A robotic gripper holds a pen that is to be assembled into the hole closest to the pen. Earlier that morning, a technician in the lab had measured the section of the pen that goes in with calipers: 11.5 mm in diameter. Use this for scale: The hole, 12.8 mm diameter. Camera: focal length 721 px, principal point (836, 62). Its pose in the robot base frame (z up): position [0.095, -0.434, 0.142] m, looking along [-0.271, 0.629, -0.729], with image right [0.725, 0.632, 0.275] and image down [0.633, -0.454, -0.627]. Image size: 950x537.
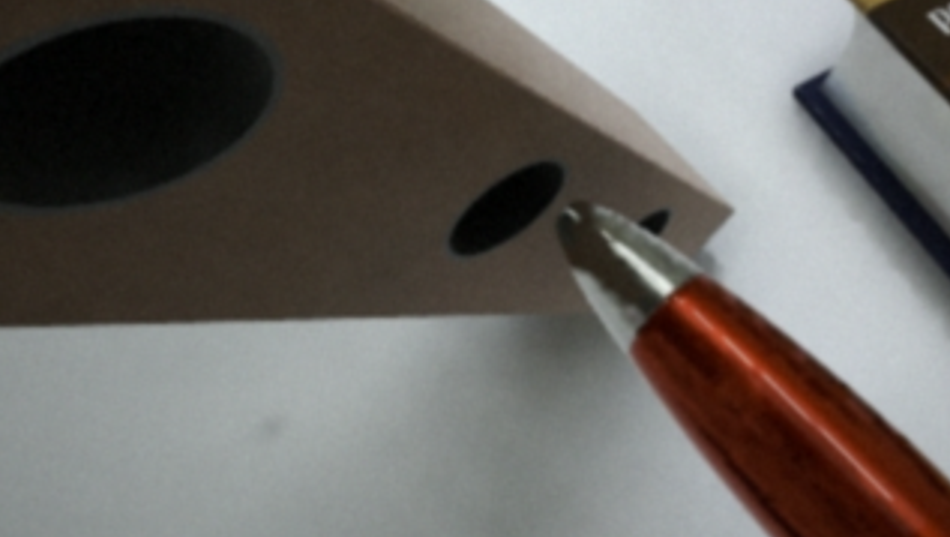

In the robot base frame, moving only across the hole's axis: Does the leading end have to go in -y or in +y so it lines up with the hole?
-y
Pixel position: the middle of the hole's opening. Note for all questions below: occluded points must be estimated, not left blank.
(510, 208)
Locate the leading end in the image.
(569, 213)
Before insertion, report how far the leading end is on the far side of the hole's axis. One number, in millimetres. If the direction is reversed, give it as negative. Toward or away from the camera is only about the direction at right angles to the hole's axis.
-1.0
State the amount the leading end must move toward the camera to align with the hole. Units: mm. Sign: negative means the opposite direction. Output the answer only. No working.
-1.0
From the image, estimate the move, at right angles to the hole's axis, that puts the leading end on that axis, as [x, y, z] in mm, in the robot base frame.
[0.0, -3.4, -2.0]
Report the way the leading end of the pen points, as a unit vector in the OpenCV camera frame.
[-0.76, -0.56, 0.34]
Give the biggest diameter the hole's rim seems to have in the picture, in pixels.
138
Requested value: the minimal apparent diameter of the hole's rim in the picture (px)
53
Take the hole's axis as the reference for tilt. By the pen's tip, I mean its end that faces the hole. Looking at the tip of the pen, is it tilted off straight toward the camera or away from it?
Away
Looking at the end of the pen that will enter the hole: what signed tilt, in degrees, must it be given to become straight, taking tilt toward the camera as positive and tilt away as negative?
5°
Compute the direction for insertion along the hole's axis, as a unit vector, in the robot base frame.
[-1.00, 0.00, 0.00]
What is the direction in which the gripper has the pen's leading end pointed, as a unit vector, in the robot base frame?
[-0.99, -0.01, -0.10]
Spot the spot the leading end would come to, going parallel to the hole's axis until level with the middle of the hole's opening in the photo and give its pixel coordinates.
(538, 180)
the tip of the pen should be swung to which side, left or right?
right
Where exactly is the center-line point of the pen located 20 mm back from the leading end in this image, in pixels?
(707, 351)
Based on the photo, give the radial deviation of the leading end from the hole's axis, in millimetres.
3.9
